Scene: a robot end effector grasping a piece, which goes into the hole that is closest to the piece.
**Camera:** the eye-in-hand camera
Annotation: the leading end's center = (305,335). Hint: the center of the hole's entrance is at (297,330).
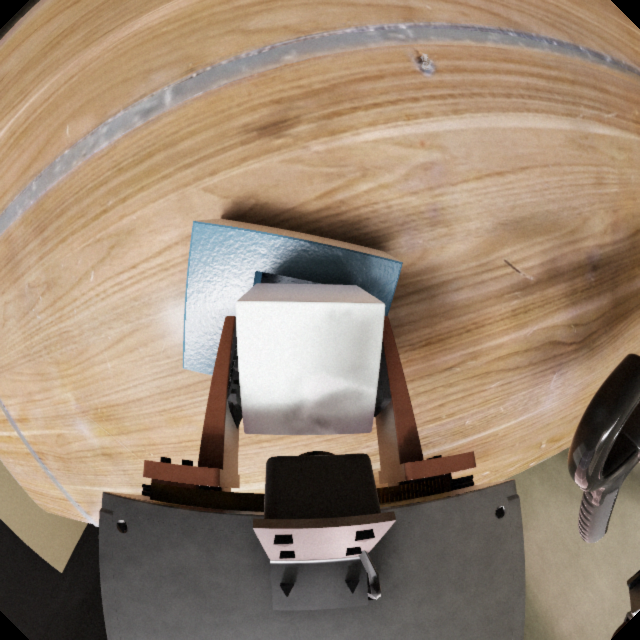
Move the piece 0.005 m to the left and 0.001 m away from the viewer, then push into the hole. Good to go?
No. Tilt the piece's rear end 2° to the left and 7° away from the viewer, pivoting on its leading end. Turn it 10° clockwise, as seen from its rear end. Then make that move, and guide it straight in.
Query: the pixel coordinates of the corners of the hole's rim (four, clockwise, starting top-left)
(255,270), (358,291), (334,382), (242,365)
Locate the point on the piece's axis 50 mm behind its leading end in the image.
(309,374)
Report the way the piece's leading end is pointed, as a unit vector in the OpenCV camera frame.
[-0.08, -0.24, 0.97]
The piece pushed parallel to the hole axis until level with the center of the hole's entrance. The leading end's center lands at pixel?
(305,329)
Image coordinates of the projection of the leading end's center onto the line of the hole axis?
(296,336)
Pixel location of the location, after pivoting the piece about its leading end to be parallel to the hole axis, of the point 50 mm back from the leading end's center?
(302,387)
